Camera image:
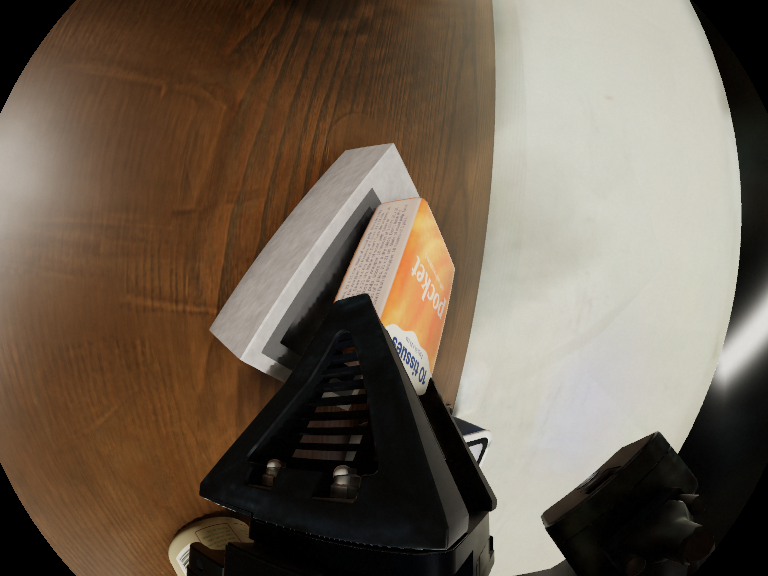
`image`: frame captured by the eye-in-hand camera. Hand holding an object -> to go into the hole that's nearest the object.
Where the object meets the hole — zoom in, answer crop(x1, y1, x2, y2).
crop(160, 130, 490, 460)
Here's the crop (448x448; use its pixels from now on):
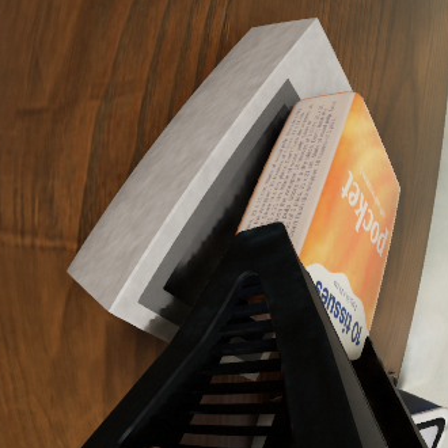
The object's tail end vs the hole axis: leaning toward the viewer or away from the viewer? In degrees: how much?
Away, 4 degrees
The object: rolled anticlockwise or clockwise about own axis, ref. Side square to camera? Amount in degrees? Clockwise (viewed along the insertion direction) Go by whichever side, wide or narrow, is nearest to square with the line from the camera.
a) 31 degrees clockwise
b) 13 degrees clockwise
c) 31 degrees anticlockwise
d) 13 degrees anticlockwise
a
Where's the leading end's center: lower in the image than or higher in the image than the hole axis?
Higher
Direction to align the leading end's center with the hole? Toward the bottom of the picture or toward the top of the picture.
Down
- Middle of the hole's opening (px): (269, 232)
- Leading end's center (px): (291, 228)
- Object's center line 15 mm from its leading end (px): (330, 229)
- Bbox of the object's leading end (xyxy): [208, 104, 342, 347]
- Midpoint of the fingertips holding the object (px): (305, 279)
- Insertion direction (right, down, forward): [-0.78, -0.19, 0.59]
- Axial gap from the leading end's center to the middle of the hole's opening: 10 mm
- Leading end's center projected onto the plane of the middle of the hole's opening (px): (271, 222)
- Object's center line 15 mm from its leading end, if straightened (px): (327, 238)
